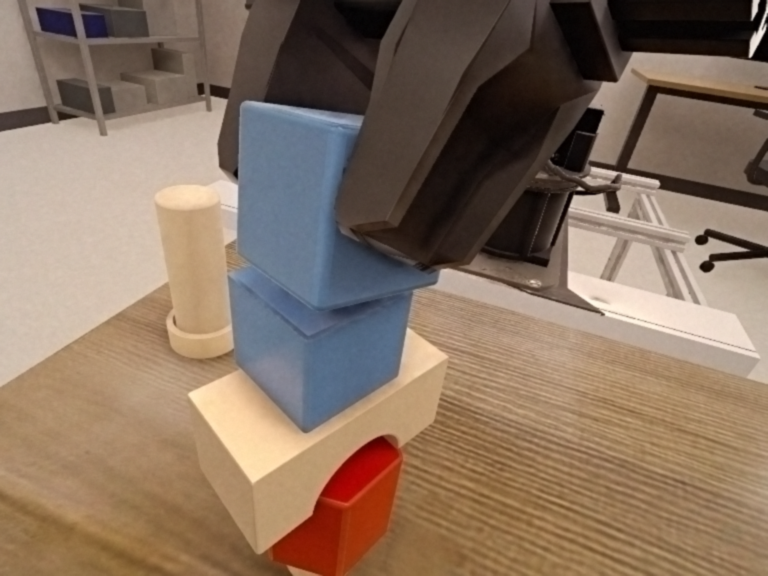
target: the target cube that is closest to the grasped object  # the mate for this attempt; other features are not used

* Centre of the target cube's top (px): (321, 280)
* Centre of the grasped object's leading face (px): (338, 270)
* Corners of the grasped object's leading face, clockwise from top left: (232, 255), (352, 240), (440, 286), (316, 317)
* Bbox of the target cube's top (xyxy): [224, 237, 416, 342]
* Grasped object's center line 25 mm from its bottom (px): (354, 143)
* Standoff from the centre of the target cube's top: 6 mm

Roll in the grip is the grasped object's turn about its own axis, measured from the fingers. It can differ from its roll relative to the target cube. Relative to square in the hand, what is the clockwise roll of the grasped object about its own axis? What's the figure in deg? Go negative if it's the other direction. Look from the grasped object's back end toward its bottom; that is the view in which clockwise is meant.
0

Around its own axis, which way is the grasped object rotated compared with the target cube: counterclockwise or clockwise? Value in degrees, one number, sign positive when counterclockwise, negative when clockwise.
-3

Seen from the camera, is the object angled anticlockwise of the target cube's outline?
No

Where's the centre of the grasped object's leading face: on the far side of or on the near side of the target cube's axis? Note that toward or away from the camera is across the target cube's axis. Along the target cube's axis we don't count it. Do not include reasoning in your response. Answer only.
Near side

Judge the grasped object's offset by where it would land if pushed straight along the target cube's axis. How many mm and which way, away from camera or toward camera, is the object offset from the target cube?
6 mm toward the camera.

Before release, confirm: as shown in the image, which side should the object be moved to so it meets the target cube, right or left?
Left

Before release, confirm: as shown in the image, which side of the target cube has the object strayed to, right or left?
Right

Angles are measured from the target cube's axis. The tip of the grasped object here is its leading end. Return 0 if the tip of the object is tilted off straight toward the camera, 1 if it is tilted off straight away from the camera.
0

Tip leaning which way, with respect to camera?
Toward the camera.

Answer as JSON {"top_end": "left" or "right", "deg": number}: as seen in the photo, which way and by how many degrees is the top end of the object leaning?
{"top_end": "right", "deg": 3}
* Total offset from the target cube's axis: 7 mm
